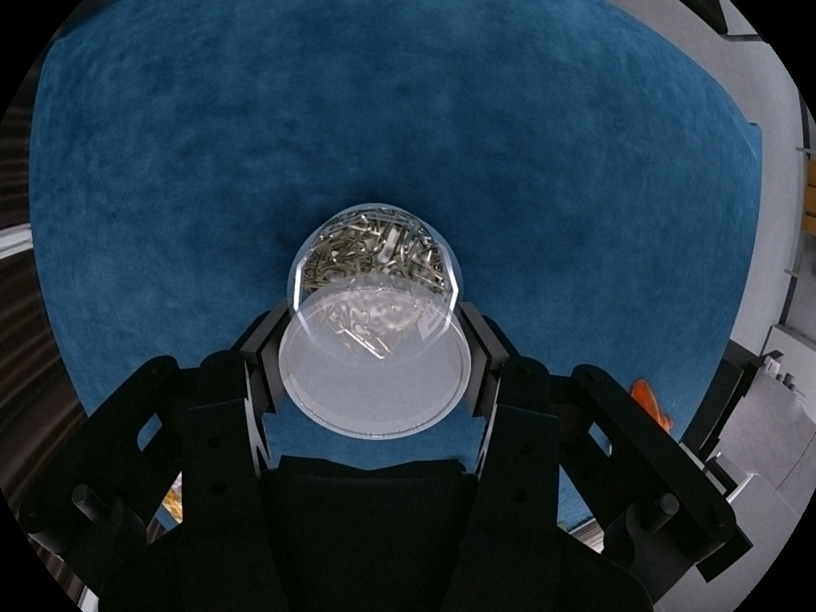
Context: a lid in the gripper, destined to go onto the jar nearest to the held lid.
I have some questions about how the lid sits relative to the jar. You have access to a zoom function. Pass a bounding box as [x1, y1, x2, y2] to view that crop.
[150, 110, 510, 470]
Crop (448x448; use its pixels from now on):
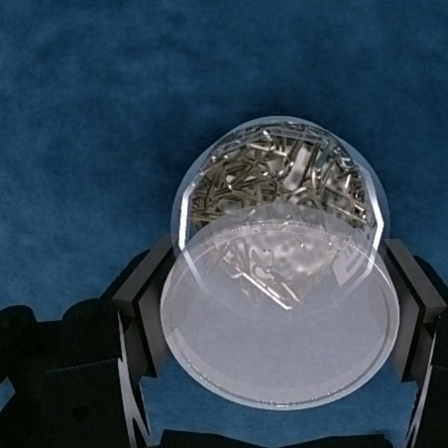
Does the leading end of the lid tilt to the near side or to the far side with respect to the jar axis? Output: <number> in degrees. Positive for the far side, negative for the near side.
-4
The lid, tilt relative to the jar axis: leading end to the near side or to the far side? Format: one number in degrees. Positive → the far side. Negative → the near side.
-4
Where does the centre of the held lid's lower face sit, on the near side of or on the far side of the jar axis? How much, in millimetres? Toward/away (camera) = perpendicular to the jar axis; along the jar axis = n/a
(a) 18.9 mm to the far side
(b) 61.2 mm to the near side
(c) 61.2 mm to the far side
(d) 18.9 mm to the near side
a
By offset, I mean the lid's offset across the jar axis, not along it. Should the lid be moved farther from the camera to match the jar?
No
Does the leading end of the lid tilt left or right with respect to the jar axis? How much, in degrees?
Right, 4°
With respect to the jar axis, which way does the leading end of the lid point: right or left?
Right
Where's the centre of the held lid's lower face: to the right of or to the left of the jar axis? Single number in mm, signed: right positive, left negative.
-1.6
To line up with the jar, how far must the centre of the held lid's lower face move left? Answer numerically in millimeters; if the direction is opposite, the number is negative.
-1.6
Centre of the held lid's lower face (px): (279, 311)
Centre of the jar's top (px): (281, 234)
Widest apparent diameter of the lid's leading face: 223 px
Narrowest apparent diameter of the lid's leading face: 183 px
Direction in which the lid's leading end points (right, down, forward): [-0.06, -0.43, 0.90]
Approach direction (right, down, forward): [-0.13, -0.36, 0.92]
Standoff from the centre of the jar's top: 4.4 mm
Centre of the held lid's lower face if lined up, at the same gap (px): (281, 241)
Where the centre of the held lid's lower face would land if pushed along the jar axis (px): (279, 302)
